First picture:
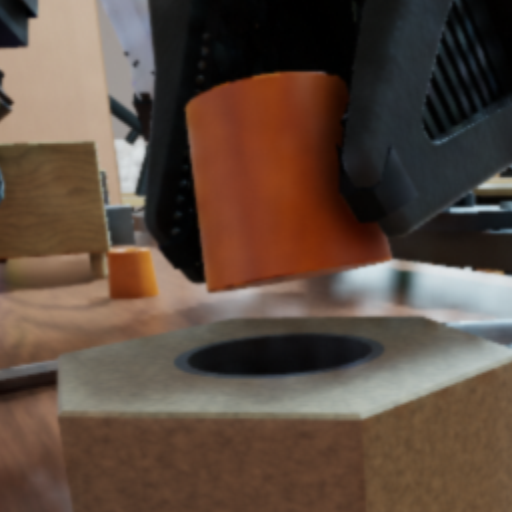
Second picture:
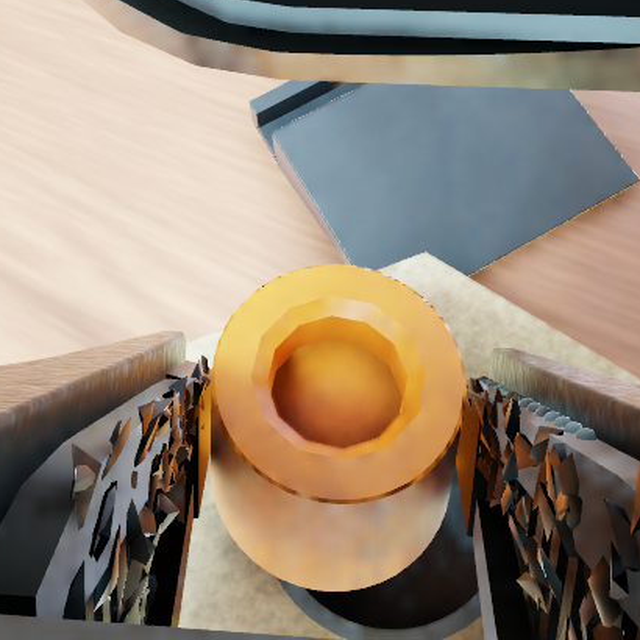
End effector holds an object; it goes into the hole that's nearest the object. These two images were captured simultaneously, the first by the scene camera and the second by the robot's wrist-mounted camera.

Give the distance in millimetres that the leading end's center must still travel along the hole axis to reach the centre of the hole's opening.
13 mm

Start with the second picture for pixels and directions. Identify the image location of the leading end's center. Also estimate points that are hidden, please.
(329, 462)

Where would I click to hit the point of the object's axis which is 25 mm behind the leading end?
(336, 385)

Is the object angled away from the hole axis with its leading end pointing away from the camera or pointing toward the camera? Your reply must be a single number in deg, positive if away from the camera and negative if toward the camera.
7

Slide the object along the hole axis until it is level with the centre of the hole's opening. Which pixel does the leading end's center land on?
(344, 497)

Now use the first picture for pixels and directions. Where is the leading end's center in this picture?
(300, 276)

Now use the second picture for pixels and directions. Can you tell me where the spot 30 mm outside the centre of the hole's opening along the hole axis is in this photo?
(357, 410)

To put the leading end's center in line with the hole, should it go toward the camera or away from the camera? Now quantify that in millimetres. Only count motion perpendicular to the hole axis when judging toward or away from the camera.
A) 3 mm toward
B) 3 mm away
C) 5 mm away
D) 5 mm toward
A

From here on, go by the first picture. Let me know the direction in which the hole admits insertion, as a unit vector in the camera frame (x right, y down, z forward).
[0.04, 0.96, 0.29]

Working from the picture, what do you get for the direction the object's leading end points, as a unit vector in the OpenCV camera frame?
[0.18, 0.97, 0.15]

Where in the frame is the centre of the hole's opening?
(280, 353)

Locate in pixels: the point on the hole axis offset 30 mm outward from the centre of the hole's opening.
(266, 168)

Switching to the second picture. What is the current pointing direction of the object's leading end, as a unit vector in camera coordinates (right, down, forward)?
[0.04, 0.57, 0.82]

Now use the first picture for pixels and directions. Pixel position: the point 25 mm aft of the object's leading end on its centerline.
(269, 116)

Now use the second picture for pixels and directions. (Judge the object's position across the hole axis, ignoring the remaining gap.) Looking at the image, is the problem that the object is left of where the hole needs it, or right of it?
It's left of it.

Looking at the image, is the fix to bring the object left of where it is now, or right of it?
The fix is to bring it right.

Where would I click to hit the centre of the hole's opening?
(387, 503)

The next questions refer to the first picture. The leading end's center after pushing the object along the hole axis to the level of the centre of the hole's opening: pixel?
(306, 356)

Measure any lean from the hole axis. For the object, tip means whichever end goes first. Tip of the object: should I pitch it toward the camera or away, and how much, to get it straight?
Away, 9°

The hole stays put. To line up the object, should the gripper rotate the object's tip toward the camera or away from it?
Rotate the tip 9° away from the camera.
